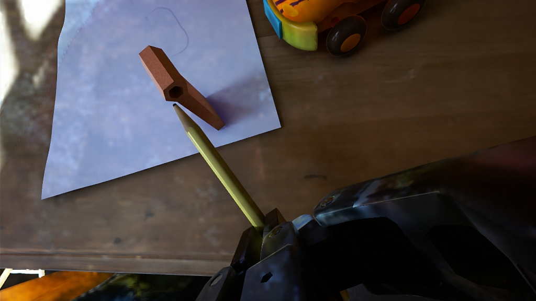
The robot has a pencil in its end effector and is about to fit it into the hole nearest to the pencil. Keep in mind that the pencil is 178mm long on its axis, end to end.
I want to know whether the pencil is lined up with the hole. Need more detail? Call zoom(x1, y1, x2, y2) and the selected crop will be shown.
zoom(100, 50, 200, 150)
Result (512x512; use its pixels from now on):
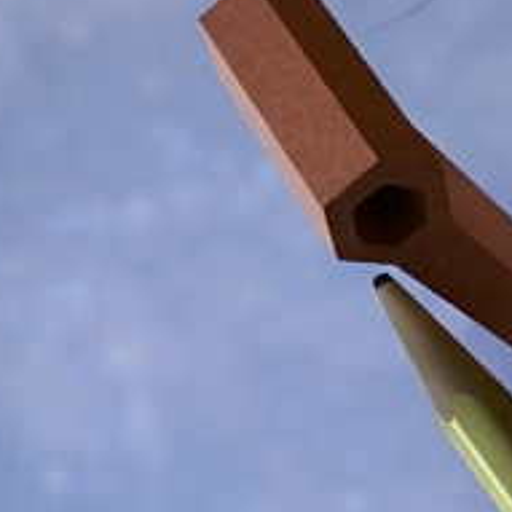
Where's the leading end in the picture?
(378, 275)
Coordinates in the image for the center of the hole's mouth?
(391, 216)
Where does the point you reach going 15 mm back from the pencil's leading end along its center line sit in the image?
(465, 394)
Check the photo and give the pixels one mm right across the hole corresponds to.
9.6
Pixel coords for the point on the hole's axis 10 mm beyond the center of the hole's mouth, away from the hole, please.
(433, 277)
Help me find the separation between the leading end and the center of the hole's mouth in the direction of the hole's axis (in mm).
9.5
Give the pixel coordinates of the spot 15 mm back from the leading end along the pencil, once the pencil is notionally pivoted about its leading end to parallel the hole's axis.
(446, 378)
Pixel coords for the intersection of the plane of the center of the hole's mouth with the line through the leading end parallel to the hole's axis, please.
(338, 214)
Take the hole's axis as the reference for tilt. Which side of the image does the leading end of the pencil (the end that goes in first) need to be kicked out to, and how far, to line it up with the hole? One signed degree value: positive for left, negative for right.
-2.1°
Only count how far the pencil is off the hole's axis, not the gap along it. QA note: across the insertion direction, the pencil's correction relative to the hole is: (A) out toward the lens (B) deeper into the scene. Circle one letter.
B
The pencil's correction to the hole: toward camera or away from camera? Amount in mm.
Away from camera, 3.5 mm.
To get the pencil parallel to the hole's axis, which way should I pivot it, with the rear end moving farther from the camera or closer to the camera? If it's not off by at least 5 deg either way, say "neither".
Closer
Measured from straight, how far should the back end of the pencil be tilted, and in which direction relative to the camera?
18.8°, toward the camera
